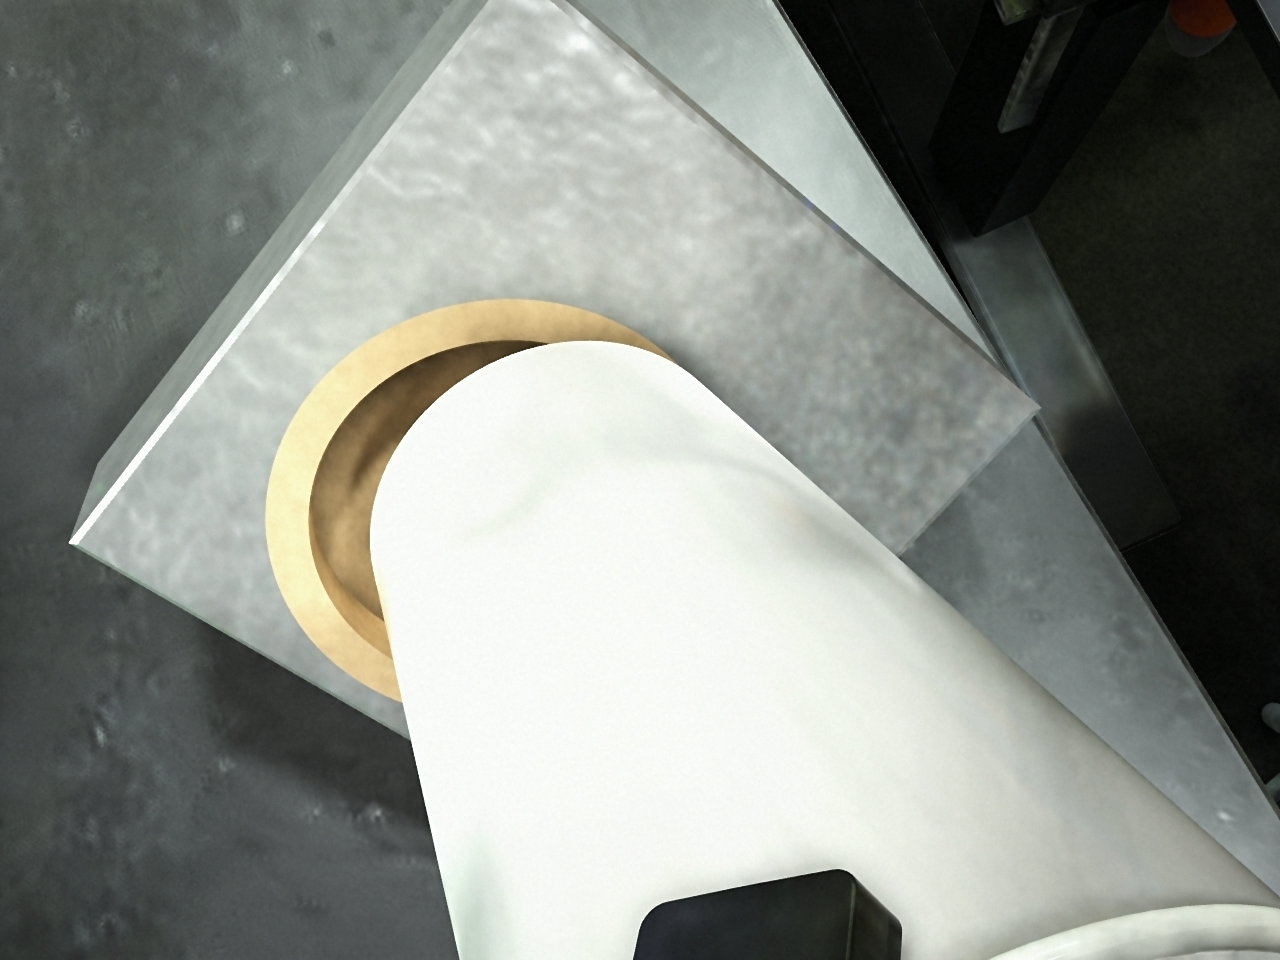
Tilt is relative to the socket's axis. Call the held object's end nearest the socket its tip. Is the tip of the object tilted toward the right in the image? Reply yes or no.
no
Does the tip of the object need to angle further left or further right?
Further right
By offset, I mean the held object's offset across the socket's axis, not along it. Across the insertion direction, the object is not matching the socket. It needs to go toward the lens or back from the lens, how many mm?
Back from the lens, 3.6 mm.
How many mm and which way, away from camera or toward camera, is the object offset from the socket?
3.6 mm toward the camera.
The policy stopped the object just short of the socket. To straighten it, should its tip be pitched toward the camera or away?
Its tip should be pitched away from the camera.
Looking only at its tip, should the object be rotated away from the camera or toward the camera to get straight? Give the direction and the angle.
Away from the camera, 6°
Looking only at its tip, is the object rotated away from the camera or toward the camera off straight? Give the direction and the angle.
Toward the camera, 6°
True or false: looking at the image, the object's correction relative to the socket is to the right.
False
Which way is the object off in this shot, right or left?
It's off to the right.
